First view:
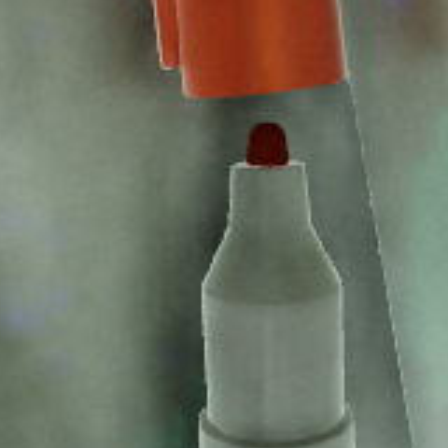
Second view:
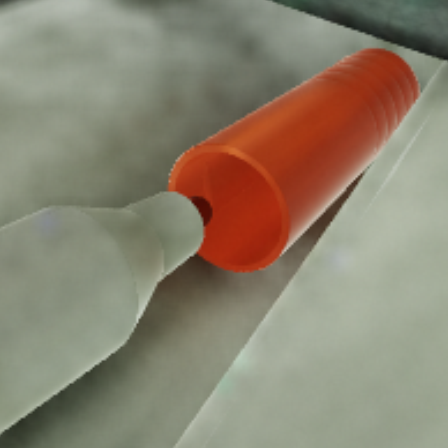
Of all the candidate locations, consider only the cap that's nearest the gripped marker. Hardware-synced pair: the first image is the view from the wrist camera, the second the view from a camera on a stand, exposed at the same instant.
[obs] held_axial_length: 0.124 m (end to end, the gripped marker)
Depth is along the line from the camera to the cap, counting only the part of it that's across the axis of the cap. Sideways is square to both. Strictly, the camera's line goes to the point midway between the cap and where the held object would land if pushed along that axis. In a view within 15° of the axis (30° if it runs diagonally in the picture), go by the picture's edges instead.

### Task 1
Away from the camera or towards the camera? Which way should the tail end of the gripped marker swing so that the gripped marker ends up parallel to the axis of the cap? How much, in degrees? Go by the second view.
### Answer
Towards, 0.9°
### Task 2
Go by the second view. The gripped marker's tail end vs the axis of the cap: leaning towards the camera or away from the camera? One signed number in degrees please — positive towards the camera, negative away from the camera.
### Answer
-0.9
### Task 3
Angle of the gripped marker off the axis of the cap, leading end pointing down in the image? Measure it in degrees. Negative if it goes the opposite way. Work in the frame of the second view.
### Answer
5.6
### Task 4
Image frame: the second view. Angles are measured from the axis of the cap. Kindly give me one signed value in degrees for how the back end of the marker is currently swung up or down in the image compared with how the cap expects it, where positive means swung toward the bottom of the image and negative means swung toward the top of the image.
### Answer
-5.6°
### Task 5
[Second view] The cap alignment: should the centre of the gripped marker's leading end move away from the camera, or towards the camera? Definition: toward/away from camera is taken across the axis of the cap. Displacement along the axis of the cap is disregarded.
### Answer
Away
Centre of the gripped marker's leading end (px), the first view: [266, 122]
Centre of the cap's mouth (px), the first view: [265, 85]
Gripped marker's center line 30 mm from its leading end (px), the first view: [275, 414]
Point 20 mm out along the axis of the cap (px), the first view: [286, 280]
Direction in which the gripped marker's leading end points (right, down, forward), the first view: [-0.02, -0.99, -0.11]
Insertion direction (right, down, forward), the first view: [-0.10, -0.98, -0.17]
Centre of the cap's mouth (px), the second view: [226, 209]
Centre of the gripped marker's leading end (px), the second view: [205, 207]
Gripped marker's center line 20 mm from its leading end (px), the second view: [33, 305]
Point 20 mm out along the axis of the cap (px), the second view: [86, 319]
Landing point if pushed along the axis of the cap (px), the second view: [224, 193]
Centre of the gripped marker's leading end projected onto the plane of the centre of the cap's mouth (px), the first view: [263, 87]
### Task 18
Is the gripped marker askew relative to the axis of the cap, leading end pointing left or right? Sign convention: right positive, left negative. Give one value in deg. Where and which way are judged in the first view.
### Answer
4.5
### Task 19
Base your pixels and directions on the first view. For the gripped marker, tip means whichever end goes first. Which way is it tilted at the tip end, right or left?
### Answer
right
